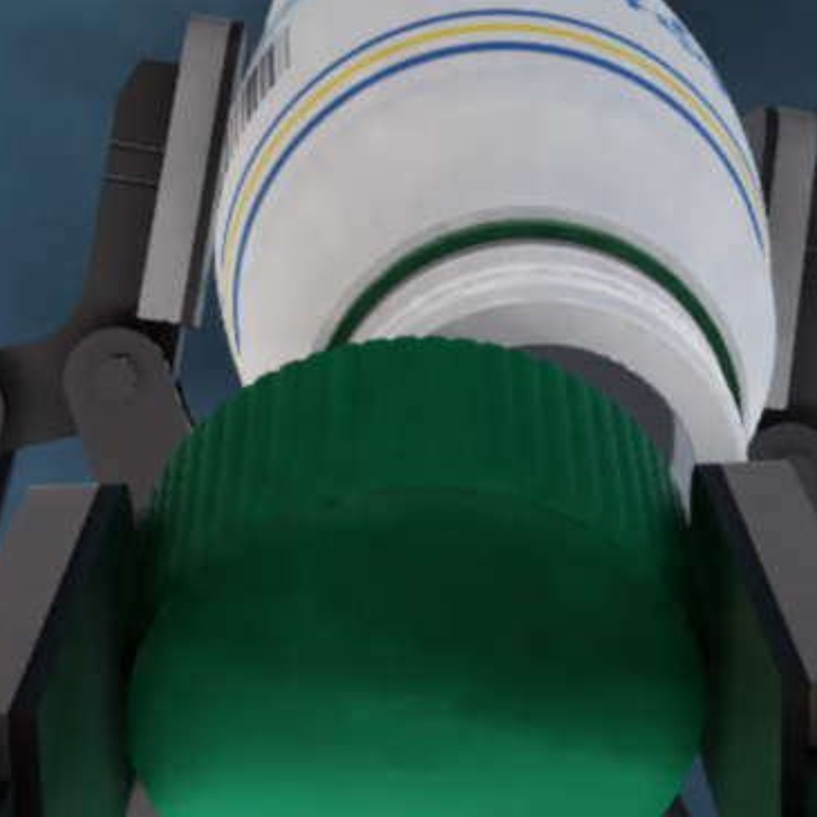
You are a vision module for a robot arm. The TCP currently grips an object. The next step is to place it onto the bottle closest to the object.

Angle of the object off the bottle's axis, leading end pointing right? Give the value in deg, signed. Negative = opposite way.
1

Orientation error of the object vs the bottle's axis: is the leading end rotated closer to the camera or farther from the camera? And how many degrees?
15° closer

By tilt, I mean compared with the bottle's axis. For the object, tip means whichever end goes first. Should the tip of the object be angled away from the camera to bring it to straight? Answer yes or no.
yes

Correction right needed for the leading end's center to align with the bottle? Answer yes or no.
yes

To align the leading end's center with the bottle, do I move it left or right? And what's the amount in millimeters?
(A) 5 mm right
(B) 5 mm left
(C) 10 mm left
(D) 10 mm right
D

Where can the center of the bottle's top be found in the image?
[537, 499]

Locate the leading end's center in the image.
[415, 565]

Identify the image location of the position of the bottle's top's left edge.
[322, 524]

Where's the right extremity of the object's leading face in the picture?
[689, 538]

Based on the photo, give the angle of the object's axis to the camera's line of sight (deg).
39

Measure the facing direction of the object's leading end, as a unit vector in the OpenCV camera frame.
[-0.07, -0.45, 0.89]

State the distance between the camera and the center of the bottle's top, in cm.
17.0 cm

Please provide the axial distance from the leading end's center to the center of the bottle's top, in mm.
8

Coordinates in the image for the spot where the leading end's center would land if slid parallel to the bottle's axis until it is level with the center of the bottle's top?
[414, 521]
